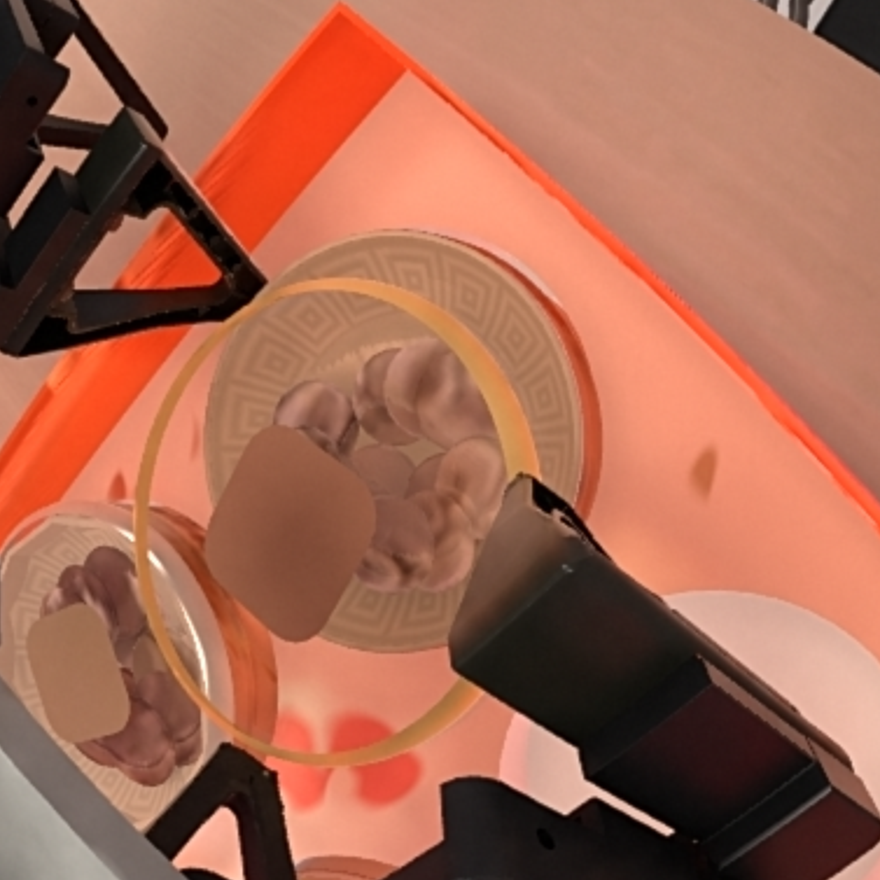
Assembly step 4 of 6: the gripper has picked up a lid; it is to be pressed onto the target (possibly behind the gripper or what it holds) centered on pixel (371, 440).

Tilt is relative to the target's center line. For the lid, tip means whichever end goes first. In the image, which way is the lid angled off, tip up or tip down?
Tip down
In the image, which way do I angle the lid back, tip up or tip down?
Tip up
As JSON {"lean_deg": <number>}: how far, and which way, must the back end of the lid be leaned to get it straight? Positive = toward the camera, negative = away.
{"lean_deg": 4.7}
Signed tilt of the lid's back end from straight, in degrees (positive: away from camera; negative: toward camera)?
+4.7°
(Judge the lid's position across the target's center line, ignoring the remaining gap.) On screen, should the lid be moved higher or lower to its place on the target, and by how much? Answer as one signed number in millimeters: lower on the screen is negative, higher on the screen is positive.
+19.4 mm
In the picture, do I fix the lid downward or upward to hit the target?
Fix it upward in the picture.
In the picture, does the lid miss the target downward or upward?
It misses downward in the picture.
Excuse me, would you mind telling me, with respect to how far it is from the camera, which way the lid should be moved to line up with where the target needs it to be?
Nearer the camera
